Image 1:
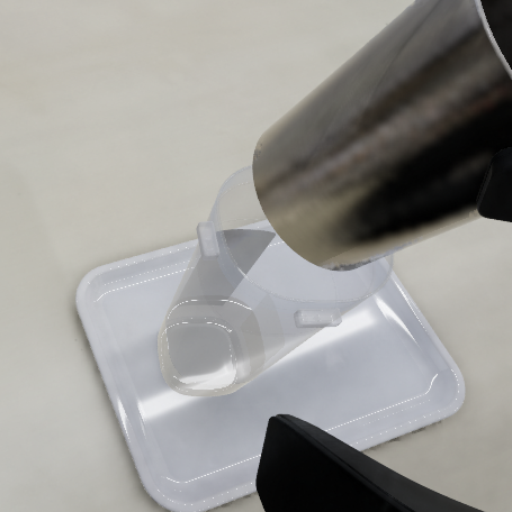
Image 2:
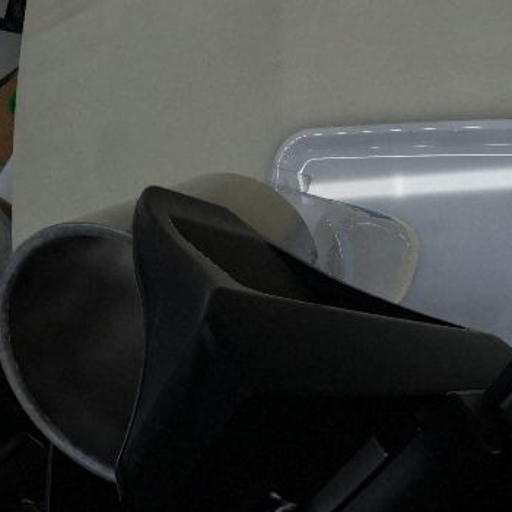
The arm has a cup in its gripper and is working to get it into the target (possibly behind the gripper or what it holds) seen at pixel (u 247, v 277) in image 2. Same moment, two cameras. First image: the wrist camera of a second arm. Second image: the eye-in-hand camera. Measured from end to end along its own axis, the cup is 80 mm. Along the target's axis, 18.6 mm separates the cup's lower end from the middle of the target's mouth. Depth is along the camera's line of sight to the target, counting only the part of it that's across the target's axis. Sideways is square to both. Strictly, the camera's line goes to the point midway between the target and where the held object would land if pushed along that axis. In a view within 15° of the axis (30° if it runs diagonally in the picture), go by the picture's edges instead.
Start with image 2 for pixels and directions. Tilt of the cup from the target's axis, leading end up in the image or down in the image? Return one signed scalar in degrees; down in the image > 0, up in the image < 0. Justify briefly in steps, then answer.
Leading end at [224, 268]
50 mm back along its center line: [162, 323]
If it were straight, that would be at [124, 277]
The difference has a component of 49.4 px down in the image
At about 3.62 px/mm, that's 49.4 / 3.62 = 13.6 mm
Its back end leans asin(13.6 / 50) = 16° that way, so its leading end points up in the image
=> -16
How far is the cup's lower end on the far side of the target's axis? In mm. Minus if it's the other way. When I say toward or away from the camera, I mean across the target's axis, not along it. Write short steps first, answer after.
Image 2: leading end at [224, 268], target at [247, 277]
Image 1: leading end at [320, 192], target at [302, 228]
Let g be the gap along the axis, d the offset away from image 2's camera, and s the offset downward in image 2
s ≈ -4.5 mm
In image 2 it looks 7.9 mm out along the axis: 0.53 g + 0.85 d + 0.02 s = 7.9
In image 1 it looks 15.3 mm out along the axis: 0.69 g - 0.68 d - 0.24 s = 15.3
Solving: g = 18.5 mm, d = -2.1 mm
=> -2.1
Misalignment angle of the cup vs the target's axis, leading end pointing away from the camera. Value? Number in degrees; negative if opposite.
12
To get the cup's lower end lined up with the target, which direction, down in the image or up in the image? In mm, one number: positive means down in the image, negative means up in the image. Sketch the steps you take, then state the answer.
Leading end at [224, 268], target at [247, 277]
Gap along the axis ≈ 18.6 mm
Pushed straight in, it lands at [250, 265]
Its miss has a component of 11.4 px up in the image
Scale that way ≈ 2.52 px/mm
Offset = 11.4 / 2.52 = 4.5 mm
=> 4.5
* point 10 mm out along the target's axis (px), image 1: [313, 214]
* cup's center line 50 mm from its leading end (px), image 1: [446, 115]
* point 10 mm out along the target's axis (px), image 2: [234, 279]
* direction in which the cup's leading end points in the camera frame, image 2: [0.27, -0.21, 0.94]
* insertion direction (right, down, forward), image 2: [0.50, 0.03, 0.87]
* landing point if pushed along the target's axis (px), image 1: [299, 219]
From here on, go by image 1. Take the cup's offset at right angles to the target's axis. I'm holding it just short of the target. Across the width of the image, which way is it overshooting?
To the left.
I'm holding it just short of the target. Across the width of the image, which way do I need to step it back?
To the right.
